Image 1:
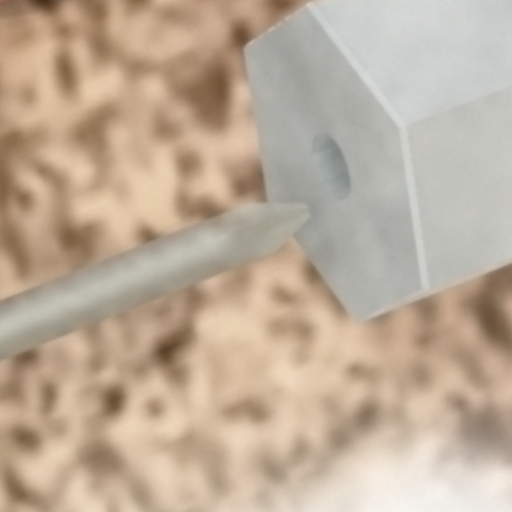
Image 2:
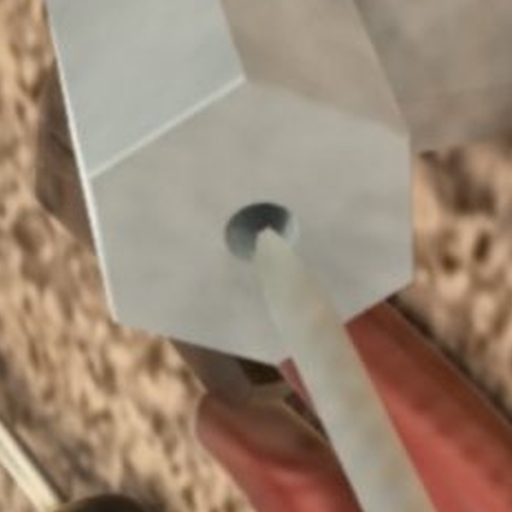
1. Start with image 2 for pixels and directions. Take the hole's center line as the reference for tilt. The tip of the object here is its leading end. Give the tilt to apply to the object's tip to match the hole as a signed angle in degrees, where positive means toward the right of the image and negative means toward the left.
+6°

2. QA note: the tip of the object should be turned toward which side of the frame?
Right

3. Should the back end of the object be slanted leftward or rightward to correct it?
It should be slanted leftward.

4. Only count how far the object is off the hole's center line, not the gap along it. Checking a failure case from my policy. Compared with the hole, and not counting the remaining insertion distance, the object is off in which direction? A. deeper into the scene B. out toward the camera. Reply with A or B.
B

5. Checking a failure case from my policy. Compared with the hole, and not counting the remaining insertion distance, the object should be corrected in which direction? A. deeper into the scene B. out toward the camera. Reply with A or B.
A

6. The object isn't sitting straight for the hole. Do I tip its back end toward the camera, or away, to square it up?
Toward

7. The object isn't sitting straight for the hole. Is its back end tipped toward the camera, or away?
Away
